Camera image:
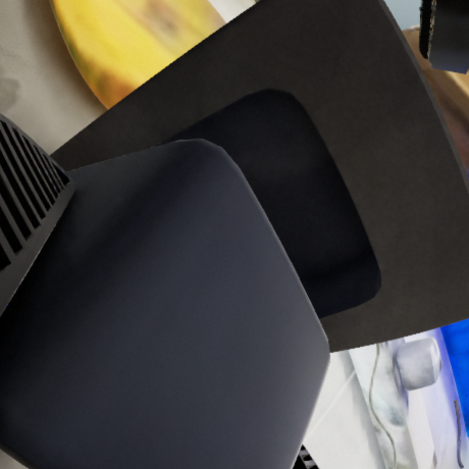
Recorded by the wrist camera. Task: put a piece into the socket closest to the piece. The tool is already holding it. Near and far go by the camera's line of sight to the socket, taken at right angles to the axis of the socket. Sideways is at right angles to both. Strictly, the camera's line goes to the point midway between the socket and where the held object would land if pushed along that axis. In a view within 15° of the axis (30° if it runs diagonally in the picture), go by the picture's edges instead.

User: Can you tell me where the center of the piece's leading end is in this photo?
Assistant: x=191, y=271
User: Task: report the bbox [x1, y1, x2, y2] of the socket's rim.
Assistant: [121, 90, 380, 336]
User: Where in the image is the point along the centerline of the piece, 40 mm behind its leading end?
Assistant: x=77, y=425
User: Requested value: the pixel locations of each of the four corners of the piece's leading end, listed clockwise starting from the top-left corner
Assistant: x=46, y=176, x=216, y=117, x=350, y=358, x=178, y=338
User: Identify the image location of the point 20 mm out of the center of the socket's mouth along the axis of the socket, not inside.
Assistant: x=216, y=283
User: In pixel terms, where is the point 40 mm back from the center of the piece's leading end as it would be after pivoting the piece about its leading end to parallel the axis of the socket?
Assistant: x=70, y=409
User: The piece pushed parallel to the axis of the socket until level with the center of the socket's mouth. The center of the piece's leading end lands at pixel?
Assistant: x=229, y=222
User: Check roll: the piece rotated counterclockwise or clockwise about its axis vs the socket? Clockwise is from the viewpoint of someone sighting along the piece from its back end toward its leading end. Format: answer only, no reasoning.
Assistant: Clockwise
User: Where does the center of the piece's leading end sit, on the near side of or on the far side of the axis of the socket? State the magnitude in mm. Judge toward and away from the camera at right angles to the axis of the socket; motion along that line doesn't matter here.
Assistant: Near side, 0.2 mm
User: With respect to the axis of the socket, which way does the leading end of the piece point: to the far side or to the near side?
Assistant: Near side
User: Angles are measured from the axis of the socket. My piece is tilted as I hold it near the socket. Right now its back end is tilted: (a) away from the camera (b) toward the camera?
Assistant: a
